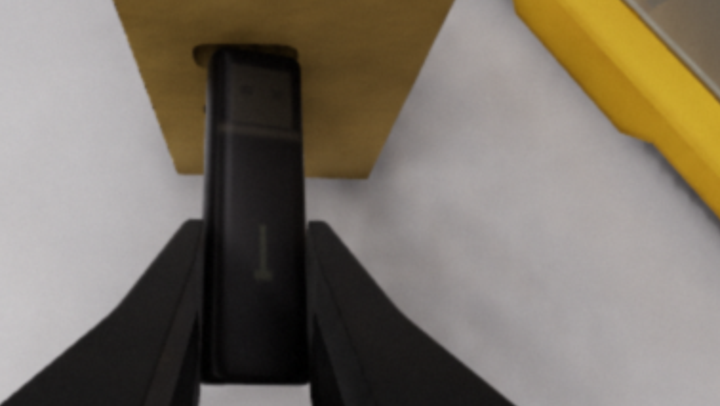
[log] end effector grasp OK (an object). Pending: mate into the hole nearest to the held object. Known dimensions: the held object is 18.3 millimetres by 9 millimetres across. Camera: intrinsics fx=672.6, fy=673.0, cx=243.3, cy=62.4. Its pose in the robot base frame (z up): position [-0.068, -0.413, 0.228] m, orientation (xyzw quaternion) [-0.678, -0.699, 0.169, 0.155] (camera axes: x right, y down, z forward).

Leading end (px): (254, 59)
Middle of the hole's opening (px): (245, 57)
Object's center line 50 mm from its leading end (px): (254, 328)
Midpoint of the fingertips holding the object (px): (255, 248)
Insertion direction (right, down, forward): [0.03, -0.89, 0.44]
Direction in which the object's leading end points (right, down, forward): [0.01, -0.89, 0.46]
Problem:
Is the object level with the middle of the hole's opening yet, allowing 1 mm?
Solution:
Yes
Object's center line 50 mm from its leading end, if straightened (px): (245, 328)
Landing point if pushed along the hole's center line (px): (254, 57)
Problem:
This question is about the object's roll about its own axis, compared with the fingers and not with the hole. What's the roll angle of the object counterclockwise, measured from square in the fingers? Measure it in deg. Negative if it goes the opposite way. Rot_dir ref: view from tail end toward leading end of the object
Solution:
-20
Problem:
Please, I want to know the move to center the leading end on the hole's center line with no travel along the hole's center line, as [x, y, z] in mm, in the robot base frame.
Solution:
[0.0, -1.7, -0.3]
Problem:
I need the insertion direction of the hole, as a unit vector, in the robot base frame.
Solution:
[-1.00, 0.00, 0.00]
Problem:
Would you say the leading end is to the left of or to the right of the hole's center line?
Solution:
Right
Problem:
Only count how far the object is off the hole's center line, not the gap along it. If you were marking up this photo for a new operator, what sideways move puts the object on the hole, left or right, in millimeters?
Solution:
Left, 1.7 mm
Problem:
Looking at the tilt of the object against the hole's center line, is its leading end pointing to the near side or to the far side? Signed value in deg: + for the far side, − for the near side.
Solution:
1
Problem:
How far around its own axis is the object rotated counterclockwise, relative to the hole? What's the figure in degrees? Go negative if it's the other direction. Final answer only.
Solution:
-21
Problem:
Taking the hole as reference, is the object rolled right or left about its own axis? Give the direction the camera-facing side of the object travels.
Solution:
Right
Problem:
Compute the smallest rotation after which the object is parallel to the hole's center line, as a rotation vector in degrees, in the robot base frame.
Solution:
[0, 1, -2]
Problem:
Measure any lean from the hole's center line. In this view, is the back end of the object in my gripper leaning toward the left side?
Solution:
No
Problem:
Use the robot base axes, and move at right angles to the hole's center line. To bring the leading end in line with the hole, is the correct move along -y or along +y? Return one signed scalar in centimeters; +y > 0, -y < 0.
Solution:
-0.17
